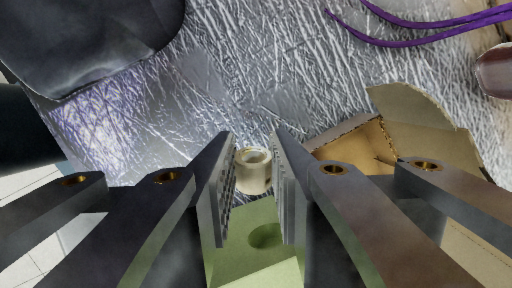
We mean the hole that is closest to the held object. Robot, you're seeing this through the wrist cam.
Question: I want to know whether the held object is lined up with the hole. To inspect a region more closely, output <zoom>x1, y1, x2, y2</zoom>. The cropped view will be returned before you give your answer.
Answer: <zoom>190, 88, 390, 288</zoom>
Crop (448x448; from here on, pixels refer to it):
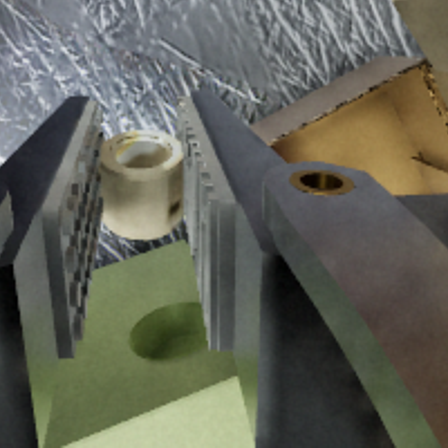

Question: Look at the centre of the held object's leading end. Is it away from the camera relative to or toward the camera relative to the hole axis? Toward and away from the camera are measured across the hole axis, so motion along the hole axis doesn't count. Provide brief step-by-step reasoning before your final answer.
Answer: Leading end at [142, 212], hole at [173, 328]
Gap along the axis ≈ 32.3 mm
Pushed straight in, it lands at [177, 339]
Its miss has a component of 11.9 px toward the camera
Scale that way ≈ 2.42 px/mm
Offset = 11.9 / 2.42 = 4.9 mm
Final answer: Toward

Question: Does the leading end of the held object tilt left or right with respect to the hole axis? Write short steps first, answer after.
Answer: Leading end at [142, 212]
10 mm back along its center line: [141, 176]
If it were straight, that would be at [131, 170]
The difference has a component of 8.4 px right
At about 4.57 px/mm, that's 8.4 / 4.57 = 1.8 mm
Its tail end leans asin(1.8 / 10) = 10° that way, so its leading end points left
Final answer: Left

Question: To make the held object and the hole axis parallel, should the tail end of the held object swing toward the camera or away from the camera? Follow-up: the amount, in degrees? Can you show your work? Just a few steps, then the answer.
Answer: If it were straight, the held object would be seen about 72° from end-on
It's seen about 50° from end-on
Its tail end leans 72 - 50 = 22° toward the camera, so its leading end points away from the camera
Final answer: Away, 22 degrees
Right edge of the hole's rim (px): [219, 314]
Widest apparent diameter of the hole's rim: 94 px
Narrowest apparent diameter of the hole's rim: 54 px
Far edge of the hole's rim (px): [167, 304]
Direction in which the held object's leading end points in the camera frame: [0.02, 0.87, 0.49]
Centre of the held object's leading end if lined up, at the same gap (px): [140, 206]
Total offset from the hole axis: 4.9 mm
